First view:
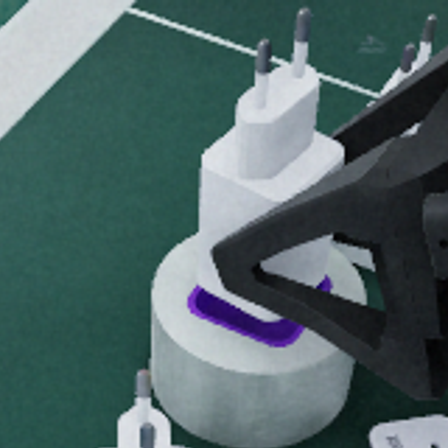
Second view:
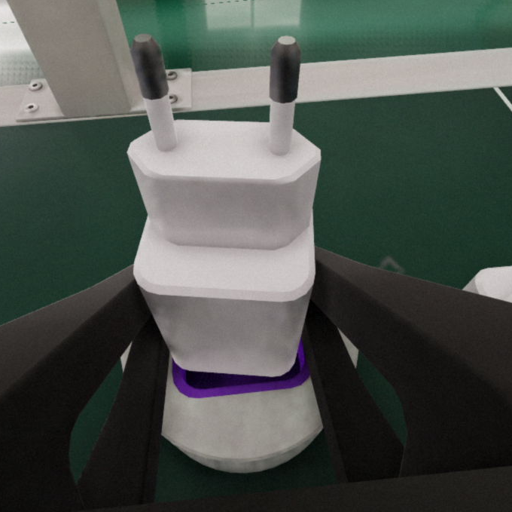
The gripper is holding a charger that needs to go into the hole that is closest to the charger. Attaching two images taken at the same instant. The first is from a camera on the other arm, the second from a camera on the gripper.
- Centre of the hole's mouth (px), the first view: [259, 293]
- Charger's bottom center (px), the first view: [261, 277]
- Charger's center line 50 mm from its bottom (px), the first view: [275, 132]
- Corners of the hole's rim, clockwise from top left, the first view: [235, 243], [330, 279], [284, 346], [187, 307]
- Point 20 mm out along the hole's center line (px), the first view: [265, 242]
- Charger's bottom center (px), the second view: [236, 314]
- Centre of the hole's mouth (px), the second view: [238, 322]
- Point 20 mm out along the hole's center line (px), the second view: [236, 292]
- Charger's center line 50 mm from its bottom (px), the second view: [227, 197]
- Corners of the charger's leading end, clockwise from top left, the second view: [188, 260], [295, 266], [296, 379], [167, 370]
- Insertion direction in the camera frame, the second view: [0.03, 0.61, 0.79]
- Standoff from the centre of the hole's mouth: 6.8 mm
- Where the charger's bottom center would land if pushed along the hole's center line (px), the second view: [237, 323]
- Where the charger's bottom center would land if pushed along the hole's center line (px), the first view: [259, 294]
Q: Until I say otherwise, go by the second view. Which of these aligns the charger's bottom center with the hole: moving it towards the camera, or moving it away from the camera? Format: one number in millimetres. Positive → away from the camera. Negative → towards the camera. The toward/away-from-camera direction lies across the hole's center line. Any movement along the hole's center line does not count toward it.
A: 0.2
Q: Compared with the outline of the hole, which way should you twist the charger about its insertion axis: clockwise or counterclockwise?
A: Twist it counterclockwise.
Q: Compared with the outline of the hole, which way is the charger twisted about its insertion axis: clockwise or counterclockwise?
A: It's twisted clockwise.
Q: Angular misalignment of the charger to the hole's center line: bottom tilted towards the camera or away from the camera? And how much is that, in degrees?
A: Towards, 2°
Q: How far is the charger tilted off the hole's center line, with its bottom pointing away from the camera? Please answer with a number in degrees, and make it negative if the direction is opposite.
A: -2
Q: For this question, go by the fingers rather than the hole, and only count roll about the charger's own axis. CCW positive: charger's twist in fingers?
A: -9°
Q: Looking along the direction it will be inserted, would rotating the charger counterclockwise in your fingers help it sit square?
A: Yes
